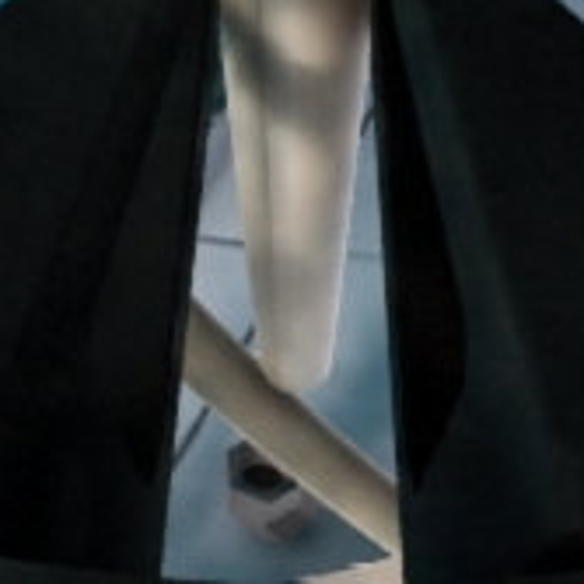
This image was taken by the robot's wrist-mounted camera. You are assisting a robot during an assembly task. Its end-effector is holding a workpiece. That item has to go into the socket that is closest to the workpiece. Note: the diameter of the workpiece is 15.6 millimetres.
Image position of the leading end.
(295, 361)

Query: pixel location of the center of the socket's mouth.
(265, 466)

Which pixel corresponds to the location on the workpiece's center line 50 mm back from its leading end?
(295, 304)

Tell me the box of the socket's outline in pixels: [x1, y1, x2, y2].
[238, 443, 292, 489]

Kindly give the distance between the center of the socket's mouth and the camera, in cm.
41.4 cm

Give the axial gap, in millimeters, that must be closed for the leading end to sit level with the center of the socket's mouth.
Hard to tell when looking along the axis: roughly 130 to 172 mm. A look from the side would settle it.

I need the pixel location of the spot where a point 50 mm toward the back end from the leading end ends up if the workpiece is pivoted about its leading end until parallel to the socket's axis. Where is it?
(313, 279)

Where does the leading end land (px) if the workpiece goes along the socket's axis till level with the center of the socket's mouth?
(264, 490)

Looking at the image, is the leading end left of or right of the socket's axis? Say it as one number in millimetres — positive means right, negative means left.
0

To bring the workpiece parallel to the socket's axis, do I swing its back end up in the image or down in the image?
Up

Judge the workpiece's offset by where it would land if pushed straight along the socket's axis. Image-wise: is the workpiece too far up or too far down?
Too far down

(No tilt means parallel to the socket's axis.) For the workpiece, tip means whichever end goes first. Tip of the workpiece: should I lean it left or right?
Left.
